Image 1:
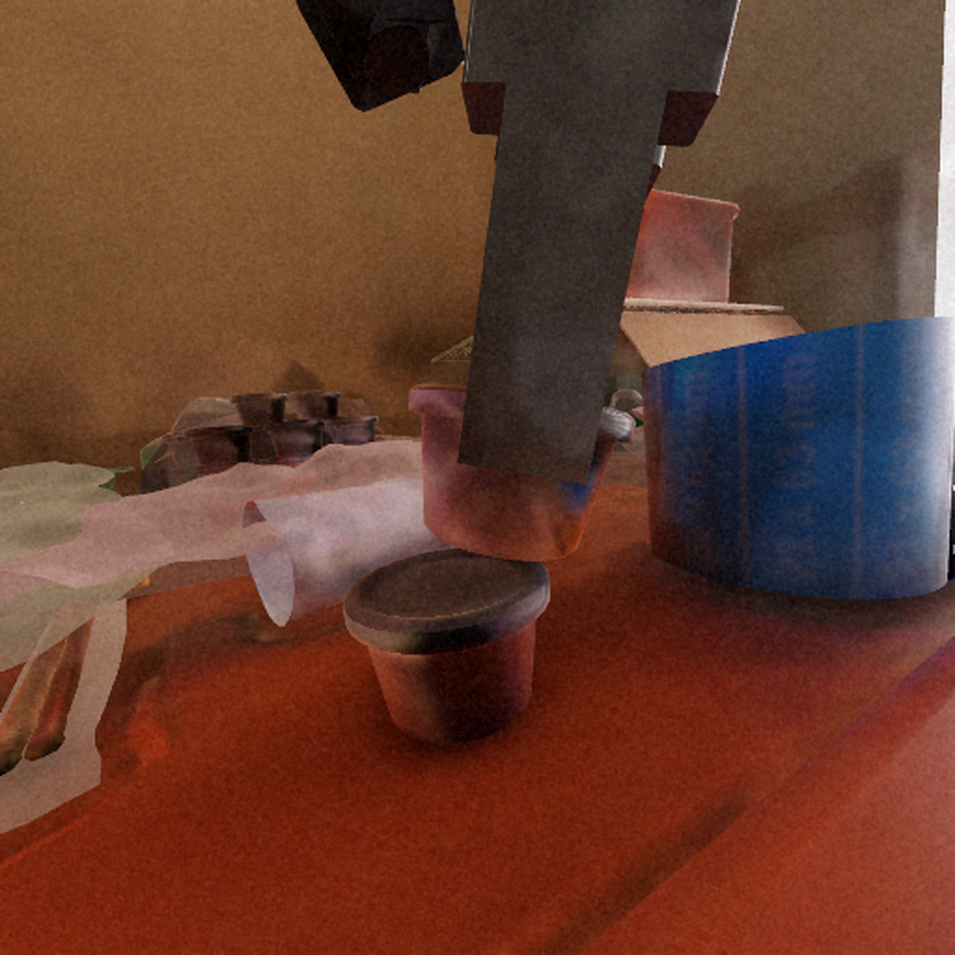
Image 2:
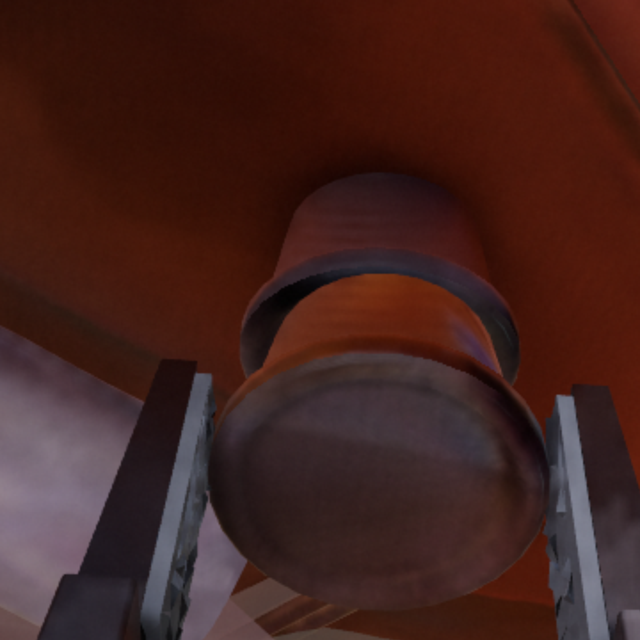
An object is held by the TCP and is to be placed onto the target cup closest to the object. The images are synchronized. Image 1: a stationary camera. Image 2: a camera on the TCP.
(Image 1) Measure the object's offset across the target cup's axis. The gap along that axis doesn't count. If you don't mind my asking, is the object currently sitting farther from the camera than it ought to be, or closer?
closer

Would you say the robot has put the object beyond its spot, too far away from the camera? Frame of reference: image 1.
No

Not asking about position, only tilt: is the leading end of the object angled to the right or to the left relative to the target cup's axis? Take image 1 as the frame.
left

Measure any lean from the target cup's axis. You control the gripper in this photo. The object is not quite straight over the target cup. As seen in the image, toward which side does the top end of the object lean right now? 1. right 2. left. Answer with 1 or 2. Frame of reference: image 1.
1

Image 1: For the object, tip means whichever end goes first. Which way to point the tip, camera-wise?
Toward the camera.

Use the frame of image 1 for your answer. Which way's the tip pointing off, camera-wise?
Away from the camera.

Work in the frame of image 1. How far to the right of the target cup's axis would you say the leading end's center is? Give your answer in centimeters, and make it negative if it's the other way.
1.13

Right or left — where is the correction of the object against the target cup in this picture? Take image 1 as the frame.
Left
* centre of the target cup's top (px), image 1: (447, 575)
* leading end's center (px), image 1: (499, 533)
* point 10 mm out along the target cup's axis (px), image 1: (441, 528)
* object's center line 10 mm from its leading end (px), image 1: (507, 484)
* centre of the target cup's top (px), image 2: (379, 365)
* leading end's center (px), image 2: (383, 361)
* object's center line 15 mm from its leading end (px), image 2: (380, 434)
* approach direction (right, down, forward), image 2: [0.04, -0.70, 0.71]
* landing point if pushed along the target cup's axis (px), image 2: (384, 314)
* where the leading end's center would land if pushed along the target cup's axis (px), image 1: (503, 573)

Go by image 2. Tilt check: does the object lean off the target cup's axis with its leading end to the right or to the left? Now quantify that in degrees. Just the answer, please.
right, 1 deg

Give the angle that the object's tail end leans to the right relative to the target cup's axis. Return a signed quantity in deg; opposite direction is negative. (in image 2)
-1
